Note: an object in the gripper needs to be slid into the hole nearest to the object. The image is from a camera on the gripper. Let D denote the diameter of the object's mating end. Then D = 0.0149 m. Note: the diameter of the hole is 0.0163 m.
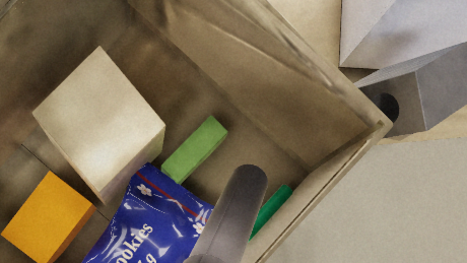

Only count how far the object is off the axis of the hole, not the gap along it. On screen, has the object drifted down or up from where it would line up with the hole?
Up
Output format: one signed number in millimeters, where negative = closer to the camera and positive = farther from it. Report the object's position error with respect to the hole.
-8.3
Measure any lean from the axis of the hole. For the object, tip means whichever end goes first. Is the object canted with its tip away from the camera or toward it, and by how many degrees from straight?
Tip away from the camera, 29°
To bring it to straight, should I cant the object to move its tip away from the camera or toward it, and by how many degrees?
Tip toward the camera, 29°
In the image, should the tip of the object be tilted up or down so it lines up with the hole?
down
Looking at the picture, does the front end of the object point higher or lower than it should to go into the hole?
higher
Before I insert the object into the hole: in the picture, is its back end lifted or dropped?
Dropped
